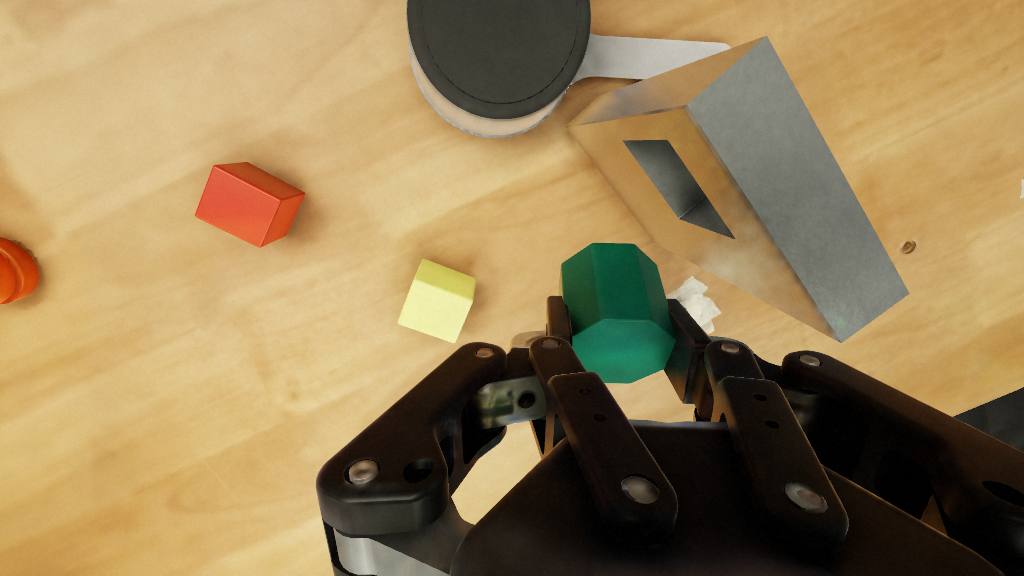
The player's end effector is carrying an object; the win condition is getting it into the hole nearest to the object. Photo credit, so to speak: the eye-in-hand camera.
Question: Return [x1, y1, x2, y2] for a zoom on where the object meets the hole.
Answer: [460, 10, 950, 500]
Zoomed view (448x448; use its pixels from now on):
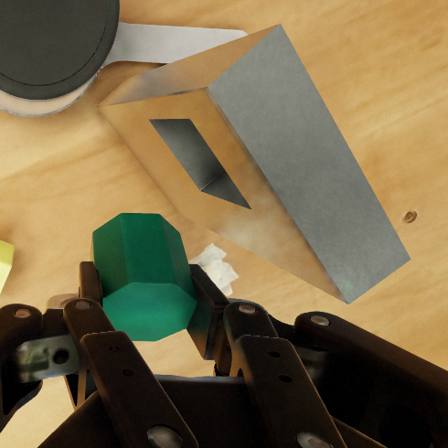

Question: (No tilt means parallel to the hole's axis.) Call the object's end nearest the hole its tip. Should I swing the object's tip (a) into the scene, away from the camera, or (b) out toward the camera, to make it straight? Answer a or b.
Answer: a

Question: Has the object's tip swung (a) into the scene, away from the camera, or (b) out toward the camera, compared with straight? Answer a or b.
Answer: b

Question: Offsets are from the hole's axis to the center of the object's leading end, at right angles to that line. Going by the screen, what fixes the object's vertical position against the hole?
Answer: Bring it higher

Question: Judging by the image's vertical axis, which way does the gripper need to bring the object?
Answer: Up

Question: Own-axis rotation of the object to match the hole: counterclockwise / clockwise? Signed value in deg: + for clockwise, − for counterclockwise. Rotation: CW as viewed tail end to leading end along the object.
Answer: -16

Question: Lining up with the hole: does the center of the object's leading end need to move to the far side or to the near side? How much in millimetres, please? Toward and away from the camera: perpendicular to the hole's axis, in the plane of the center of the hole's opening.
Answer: far side, 4 mm

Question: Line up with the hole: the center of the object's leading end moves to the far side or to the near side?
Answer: far side

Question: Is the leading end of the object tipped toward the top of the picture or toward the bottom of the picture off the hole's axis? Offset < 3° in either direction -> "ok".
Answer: down

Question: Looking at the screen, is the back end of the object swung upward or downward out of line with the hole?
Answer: upward

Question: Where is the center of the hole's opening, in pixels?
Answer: x=195, y=160

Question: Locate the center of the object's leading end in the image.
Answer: x=178, y=255

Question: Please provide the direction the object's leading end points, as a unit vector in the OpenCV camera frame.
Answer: [0.69, -0.48, -0.54]

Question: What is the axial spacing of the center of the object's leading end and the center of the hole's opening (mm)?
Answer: 29 mm

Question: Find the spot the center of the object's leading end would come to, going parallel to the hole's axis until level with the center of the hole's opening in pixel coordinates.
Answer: x=241, y=205
